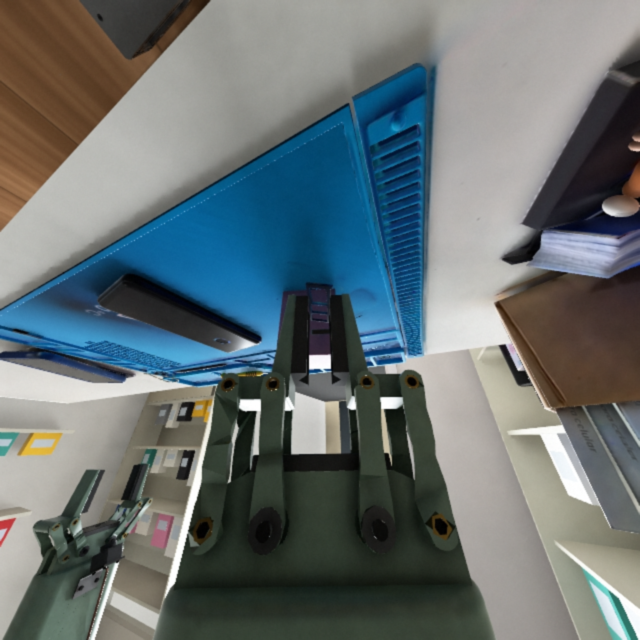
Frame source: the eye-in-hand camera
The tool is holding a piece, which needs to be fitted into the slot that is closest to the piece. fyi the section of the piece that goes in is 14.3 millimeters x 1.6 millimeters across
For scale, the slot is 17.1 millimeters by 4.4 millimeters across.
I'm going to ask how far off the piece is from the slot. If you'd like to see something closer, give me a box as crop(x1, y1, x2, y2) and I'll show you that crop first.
crop(280, 260, 390, 370)
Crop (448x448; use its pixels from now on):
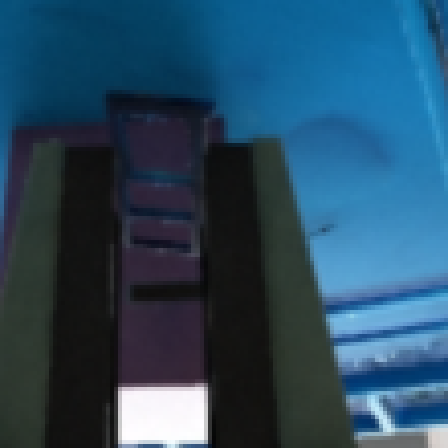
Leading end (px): (162, 248)
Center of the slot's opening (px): (171, 291)
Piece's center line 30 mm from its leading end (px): (154, 134)
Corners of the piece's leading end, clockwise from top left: (125, 240), (202, 248), (200, 256), (123, 247)
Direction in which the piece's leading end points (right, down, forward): [0.04, 0.56, 0.83]
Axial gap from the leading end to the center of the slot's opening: 30.8 mm
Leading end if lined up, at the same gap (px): (157, 215)
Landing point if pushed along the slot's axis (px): (176, 321)
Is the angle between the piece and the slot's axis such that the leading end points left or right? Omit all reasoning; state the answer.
Left
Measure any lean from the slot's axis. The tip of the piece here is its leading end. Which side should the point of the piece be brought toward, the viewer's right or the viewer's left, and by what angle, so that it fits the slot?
The viewer's right, 3°
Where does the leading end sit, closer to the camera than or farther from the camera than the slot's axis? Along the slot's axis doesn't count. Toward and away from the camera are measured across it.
Closer
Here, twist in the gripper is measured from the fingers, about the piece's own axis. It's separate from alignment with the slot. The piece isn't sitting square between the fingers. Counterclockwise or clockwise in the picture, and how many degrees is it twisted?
Clockwise, 10°
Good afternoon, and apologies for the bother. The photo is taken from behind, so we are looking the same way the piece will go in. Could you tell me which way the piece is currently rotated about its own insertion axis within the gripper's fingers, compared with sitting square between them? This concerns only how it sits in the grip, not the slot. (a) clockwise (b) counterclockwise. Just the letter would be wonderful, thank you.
a
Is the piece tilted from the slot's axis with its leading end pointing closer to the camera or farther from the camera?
Closer
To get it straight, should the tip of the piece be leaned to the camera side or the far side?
Lean it 4° to the far side.
